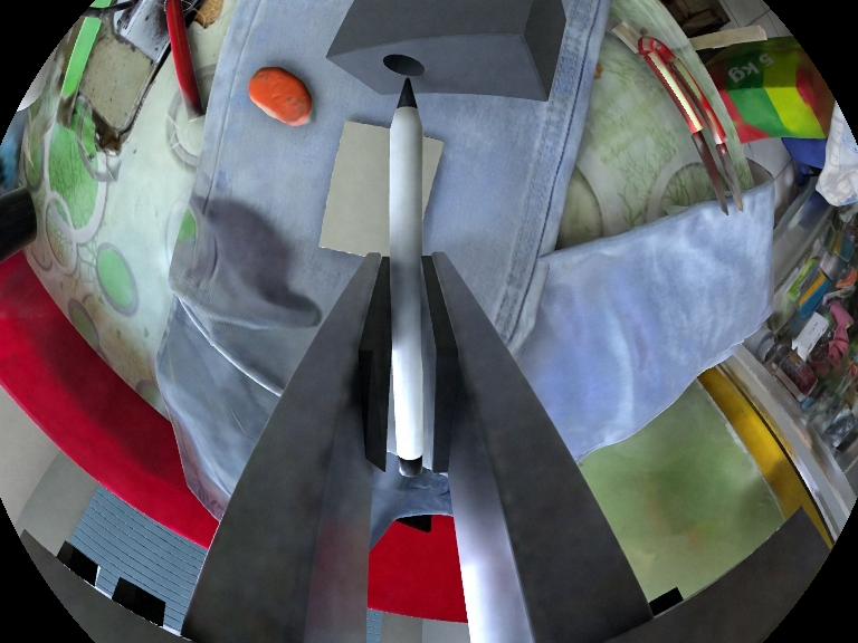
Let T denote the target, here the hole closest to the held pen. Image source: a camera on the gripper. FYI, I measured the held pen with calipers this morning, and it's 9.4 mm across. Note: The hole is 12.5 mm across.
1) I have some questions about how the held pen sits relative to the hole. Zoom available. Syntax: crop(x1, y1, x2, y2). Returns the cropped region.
crop(310, 30, 450, 170)
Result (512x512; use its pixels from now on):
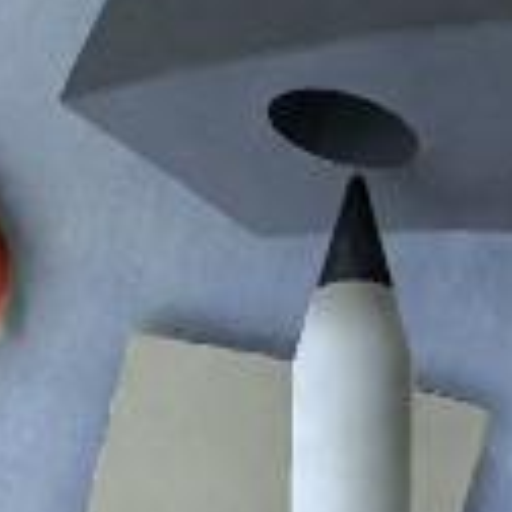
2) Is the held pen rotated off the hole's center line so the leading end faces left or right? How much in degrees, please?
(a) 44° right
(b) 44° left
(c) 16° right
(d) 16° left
d
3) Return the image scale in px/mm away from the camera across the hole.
5.6
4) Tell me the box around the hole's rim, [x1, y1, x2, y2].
[267, 87, 418, 168]
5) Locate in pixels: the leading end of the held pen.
(357, 171)
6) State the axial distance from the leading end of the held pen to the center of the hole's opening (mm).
1.6 mm
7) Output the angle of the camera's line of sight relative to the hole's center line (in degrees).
61°
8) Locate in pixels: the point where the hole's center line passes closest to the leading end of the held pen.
(336, 145)
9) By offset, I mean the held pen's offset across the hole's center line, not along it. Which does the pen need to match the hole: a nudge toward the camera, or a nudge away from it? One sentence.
It needs a nudge toward the camera.
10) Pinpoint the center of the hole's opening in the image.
(342, 129)
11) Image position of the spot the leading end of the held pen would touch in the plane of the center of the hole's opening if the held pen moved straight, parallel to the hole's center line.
(363, 156)
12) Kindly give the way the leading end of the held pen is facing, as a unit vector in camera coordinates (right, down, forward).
[0.00, -0.96, -0.28]
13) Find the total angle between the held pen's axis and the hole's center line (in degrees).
16°
